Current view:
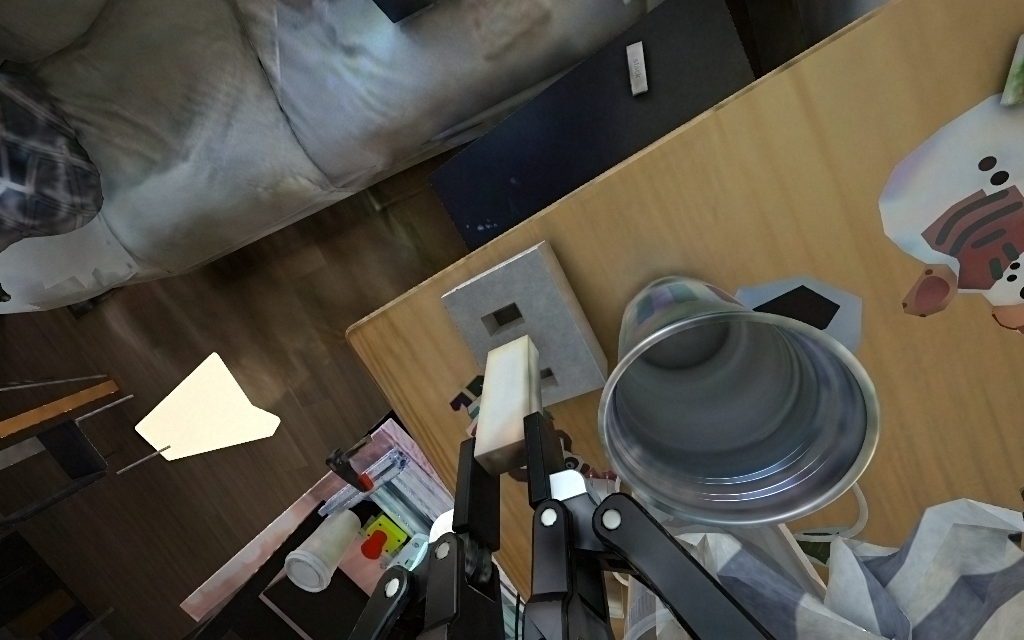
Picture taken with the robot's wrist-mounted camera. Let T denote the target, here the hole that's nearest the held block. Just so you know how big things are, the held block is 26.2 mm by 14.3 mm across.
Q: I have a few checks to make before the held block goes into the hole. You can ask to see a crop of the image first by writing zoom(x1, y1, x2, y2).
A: zoom(320, 240, 580, 500)
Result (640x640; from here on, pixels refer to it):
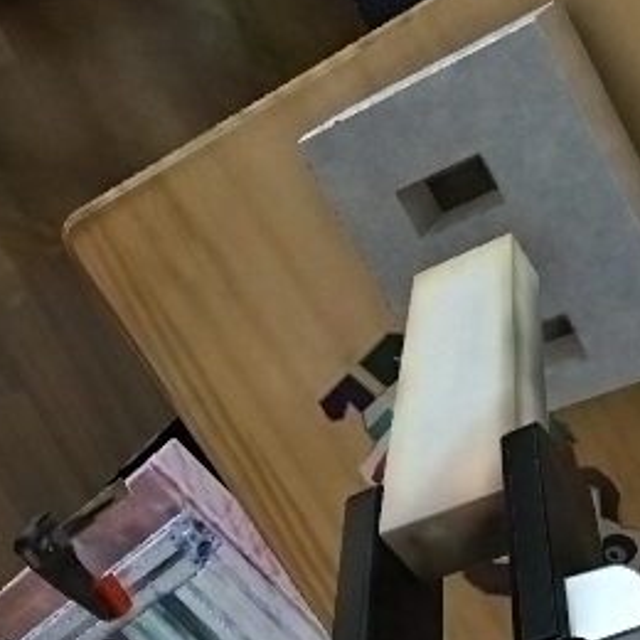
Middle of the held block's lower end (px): (476, 275)
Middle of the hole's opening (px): (449, 197)
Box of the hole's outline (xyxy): [394, 152, 506, 240]
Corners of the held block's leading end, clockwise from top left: (413, 274), (511, 231), (539, 276), (442, 318)
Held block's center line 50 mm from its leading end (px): (469, 426)
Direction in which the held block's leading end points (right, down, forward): [0.03, -0.49, 0.87]
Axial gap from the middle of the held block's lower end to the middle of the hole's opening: 30 mm
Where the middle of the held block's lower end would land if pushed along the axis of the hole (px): (502, 230)

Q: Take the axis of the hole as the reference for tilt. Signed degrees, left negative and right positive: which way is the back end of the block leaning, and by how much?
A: +12.1°

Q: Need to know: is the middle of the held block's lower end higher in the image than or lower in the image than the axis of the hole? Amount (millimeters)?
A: Lower, 8 mm

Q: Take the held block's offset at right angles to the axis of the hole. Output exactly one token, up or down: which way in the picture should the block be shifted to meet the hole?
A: up

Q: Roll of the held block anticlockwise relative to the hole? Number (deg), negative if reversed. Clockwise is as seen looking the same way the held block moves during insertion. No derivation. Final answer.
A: -1.6

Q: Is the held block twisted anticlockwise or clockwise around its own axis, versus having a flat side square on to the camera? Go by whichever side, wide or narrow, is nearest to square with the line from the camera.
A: Anticlockwise

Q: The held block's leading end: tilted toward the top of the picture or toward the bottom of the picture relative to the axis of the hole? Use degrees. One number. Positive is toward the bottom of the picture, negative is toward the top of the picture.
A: -9.6
